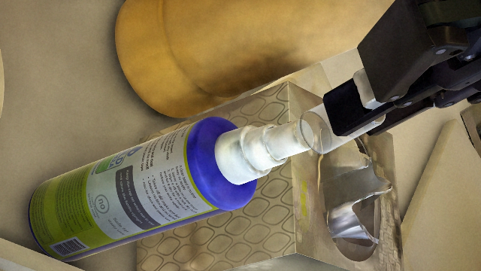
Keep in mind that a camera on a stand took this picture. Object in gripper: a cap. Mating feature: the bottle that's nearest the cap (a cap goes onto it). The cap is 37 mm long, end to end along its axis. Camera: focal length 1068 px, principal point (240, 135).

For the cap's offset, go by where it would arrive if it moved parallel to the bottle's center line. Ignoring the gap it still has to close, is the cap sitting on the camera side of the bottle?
No
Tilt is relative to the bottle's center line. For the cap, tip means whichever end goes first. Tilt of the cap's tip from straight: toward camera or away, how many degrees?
Away, 2.5°
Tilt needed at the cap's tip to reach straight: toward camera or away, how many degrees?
Toward, 2.5°
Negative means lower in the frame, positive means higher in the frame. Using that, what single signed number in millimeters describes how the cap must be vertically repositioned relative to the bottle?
+1.1 mm
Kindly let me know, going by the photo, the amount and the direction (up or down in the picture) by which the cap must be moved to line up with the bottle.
Up, 1.1 mm
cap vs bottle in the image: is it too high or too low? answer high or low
low
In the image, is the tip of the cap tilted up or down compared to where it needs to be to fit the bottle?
down
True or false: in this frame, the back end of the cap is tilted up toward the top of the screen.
True
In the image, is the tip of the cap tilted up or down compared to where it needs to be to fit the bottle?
down
